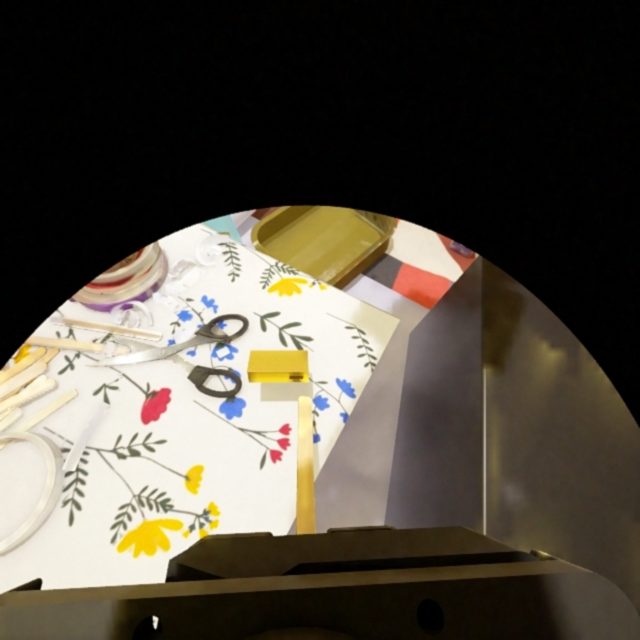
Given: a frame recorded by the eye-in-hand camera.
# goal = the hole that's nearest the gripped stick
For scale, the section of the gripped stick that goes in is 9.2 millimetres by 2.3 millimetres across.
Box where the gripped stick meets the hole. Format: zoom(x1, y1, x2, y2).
zoom(260, 350, 360, 450)
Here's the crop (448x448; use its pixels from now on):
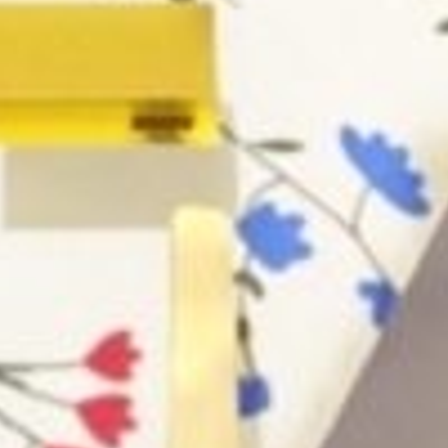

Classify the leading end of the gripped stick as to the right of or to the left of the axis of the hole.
Right

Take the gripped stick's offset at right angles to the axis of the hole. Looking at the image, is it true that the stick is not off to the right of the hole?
No

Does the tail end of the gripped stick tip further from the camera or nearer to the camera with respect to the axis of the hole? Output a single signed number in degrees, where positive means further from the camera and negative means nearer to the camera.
-7.5

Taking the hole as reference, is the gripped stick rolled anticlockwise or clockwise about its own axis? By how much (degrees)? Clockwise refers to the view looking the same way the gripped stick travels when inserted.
Unclear from this view: probably between 30.0° clockwise and 2.0° anticlockwise. I'd look again from closer, or from another side.

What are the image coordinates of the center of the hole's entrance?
(163, 123)

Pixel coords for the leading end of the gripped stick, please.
(200, 213)

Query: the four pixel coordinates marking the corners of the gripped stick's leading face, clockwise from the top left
(173, 206), (228, 211), (226, 219), (172, 214)

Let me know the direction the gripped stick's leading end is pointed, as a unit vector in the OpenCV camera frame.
[-0.05, -0.56, 0.83]

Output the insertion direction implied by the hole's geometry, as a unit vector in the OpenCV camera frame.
[-0.06, -0.67, 0.74]

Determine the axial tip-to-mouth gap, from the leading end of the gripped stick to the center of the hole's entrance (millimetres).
17.8 mm

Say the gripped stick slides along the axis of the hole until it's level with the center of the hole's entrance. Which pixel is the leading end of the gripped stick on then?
(198, 122)
